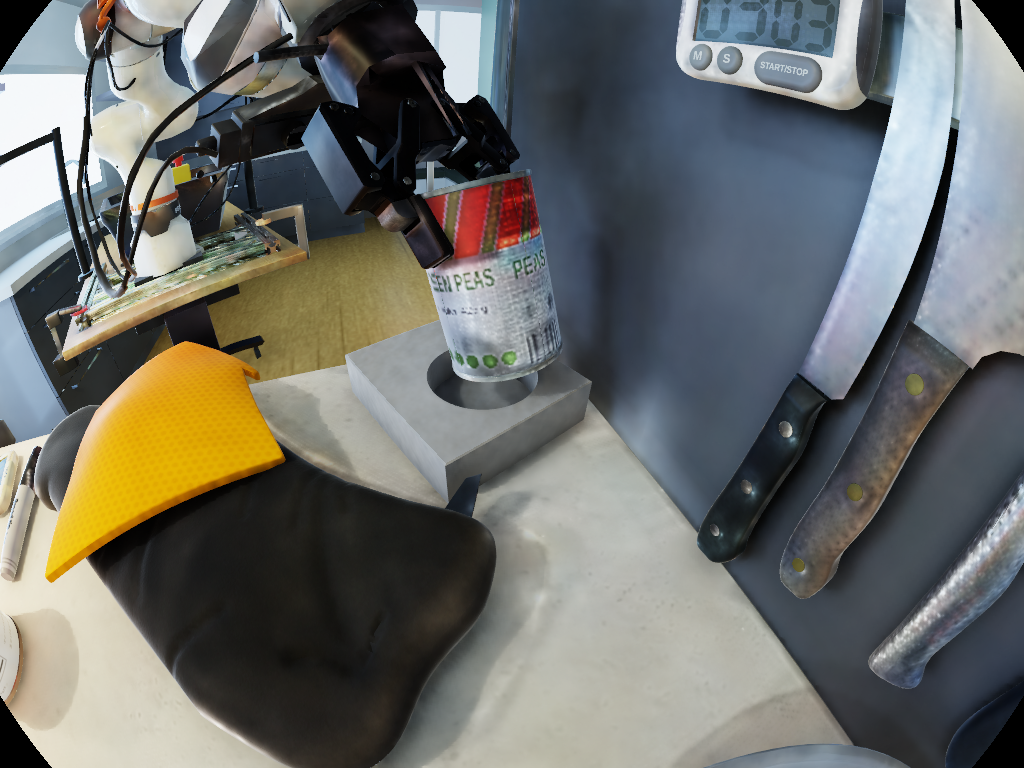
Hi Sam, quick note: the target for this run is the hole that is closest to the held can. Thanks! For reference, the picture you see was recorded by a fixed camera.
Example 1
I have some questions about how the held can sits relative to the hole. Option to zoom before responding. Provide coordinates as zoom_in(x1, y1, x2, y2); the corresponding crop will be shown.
zoom_in(260, 150, 590, 480)
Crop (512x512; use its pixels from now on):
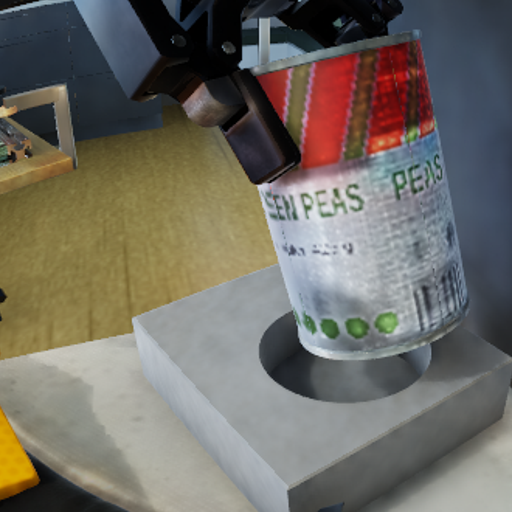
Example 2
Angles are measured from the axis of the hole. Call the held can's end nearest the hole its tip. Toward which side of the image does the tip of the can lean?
Right
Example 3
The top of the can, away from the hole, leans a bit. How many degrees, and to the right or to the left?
14° to the left
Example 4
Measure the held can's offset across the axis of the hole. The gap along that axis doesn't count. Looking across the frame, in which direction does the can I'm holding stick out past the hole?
To the right.
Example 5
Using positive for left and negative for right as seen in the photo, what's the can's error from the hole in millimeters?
-16.4 mm
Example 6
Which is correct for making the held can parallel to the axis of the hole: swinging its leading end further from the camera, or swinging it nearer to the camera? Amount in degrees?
Further, 8°
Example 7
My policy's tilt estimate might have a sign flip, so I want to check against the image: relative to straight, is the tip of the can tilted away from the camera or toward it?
The tip is tilted toward the camera.
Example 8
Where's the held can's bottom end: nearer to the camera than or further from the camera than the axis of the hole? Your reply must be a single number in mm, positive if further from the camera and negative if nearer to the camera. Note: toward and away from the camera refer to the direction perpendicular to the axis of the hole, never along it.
1.9
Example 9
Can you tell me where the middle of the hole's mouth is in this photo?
(345, 346)
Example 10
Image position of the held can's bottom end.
(383, 315)
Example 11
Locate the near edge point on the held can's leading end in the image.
(381, 358)
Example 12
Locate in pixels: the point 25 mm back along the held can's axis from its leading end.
(371, 261)
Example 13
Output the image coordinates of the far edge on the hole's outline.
(348, 300)
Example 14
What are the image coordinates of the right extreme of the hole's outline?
(431, 349)
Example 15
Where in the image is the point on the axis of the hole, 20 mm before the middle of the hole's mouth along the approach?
(345, 307)
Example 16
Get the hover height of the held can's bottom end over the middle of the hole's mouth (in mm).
15.5 mm
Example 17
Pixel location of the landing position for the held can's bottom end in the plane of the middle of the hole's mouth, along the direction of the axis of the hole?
(382, 344)
